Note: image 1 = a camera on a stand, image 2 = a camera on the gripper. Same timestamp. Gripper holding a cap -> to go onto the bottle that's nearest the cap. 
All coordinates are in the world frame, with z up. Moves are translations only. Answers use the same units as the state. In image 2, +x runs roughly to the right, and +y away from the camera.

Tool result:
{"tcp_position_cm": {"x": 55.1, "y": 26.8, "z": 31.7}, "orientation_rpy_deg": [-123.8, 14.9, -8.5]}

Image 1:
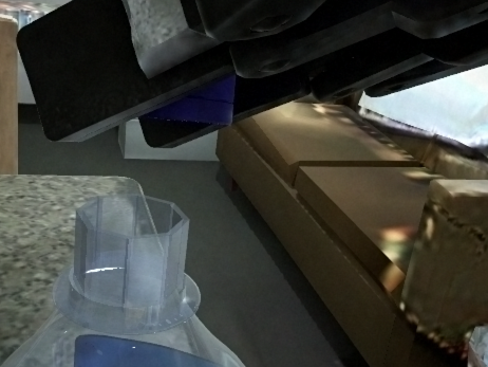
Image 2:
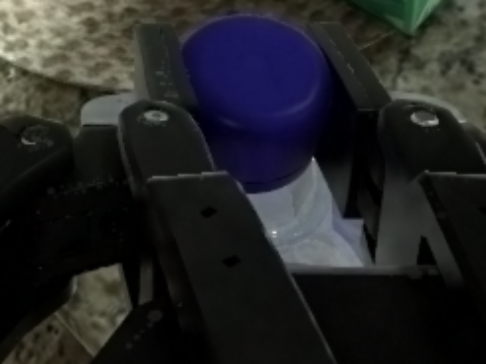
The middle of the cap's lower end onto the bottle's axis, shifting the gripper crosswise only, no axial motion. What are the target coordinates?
{"x": 55.3, "y": 27.3, "z": 31.7}

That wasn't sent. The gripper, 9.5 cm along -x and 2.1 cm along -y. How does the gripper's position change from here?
{"x": -9.5, "y": -2.1, "z": 0.0}
